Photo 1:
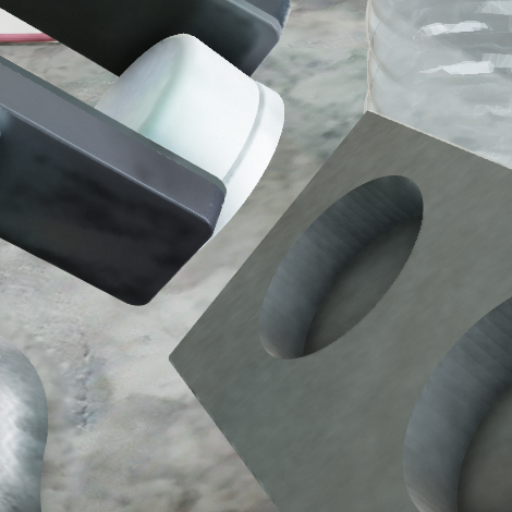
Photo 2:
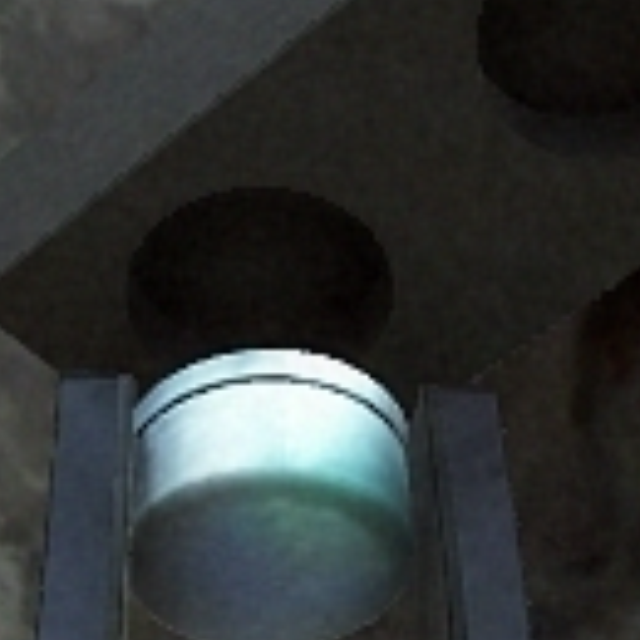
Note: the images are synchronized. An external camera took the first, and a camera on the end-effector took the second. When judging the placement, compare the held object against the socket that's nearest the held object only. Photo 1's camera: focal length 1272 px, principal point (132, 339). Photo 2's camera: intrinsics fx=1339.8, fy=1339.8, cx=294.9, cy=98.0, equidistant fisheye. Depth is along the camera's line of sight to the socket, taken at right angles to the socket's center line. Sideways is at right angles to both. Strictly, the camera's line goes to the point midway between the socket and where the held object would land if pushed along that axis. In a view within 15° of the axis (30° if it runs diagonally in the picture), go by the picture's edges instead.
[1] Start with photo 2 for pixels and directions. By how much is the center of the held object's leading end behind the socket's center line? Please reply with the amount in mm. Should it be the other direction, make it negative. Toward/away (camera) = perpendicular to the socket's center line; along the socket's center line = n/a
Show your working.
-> Photo 2: leading end at (266, 456), socket at (259, 298)
Photo 1: leading end at (206, 183), socket at (337, 265)
Let g be the gap along the axis, d the offset away from photo 2's camera, and s the offset to the right in photo 2
s ≈ -0.1 mm
In photo 2 it looks 15.8 mm out along the axis: 0.63 g + 0.78 d = 15.8
In photo 1 it looks 19.8 mm out along the axis: 0.89 g + 0.29 d - 0.36 s = 19.8
Solving: g = 21.2 mm, d = 3.1 mm
So: +3.1
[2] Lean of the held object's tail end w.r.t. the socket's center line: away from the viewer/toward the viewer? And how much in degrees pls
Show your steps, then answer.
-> Leading end at (266, 456)
10 mm back along its center line: (270, 532)
If it were straight, that would be at (269, 531)
The difference has a component of 0.3 px away from the viewer
At about 6.9 px/mm, that's 0.3 / 6.9 = 0.0 mm
Its tail end leans asin(0.0 / 10) = 0° that way
So: 0°
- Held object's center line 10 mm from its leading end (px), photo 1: (148, 137)
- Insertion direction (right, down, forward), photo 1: [0.75, 0.54, 0.38]
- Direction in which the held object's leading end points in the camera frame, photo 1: [0.76, 0.53, 0.38]
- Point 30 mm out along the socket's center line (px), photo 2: (269, 499)
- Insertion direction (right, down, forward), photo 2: [-0.05, -0.51, 0.86]
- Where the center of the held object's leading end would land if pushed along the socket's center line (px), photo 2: (259, 319)
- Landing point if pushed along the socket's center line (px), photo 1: (320, 275)
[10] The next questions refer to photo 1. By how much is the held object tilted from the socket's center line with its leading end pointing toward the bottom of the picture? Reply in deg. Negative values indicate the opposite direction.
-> -1
